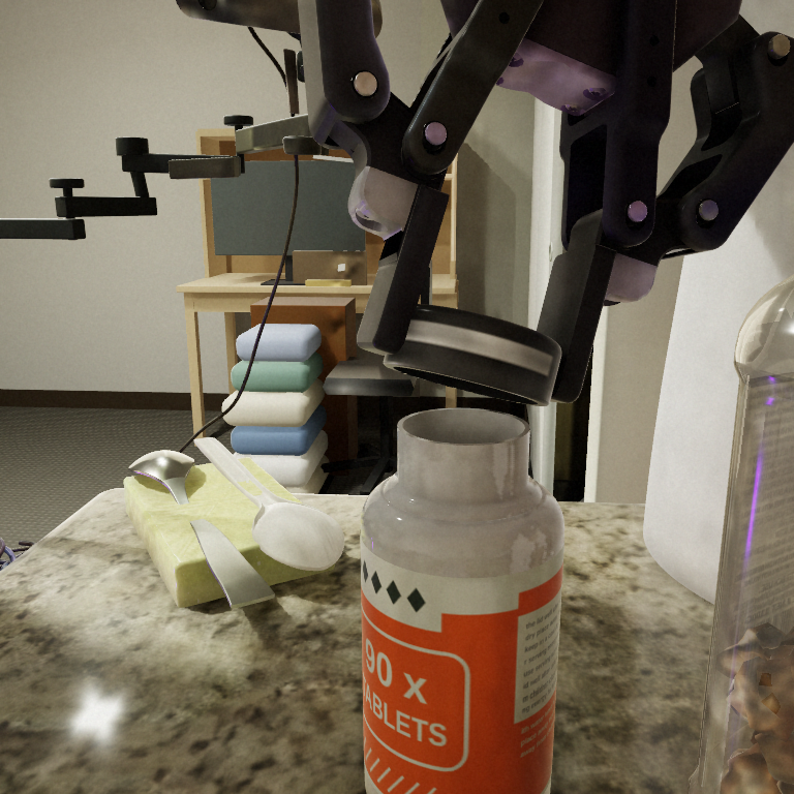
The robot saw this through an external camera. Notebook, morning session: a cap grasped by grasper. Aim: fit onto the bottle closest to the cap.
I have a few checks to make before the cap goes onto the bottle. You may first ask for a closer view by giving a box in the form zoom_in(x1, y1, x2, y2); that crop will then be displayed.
zoom_in(350, 300, 620, 570)
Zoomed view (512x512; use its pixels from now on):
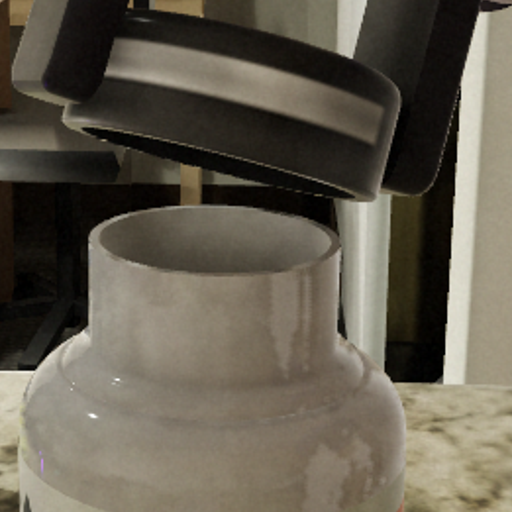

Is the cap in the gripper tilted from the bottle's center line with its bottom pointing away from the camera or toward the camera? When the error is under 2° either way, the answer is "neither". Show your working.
If it were straight, the cap would be seen about 77° from end-on
It's seen about 94° from end-on
Its tail end leans 94 - 77 = 17° away from the camera, so its bottom points toward the camera
So: toward

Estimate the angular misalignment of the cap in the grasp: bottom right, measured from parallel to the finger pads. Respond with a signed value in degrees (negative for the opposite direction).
1

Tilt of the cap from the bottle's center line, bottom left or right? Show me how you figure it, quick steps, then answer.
Bottom at (216, 163)
10 mm back along its center line: (236, 85)
If it were straight, that would be at (218, 84)
The difference has a component of 18.6 px right
At about 8.13 px/mm, that's 18.6 / 8.13 = 2.3 mm
Its tail end leans asin(2.3 / 10) = 13° that way, so its bottom points left
So: left

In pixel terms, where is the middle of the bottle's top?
(213, 237)

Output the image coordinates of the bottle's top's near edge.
(213, 276)

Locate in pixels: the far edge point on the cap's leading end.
(206, 170)

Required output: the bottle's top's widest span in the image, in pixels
251 px

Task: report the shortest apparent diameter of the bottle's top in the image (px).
70 px

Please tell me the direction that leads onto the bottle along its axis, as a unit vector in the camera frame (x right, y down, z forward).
[0.00, 0.97, 0.25]

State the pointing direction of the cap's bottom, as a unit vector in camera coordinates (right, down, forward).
[-0.25, 0.97, -0.03]

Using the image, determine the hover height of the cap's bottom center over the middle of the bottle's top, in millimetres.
9.8 mm
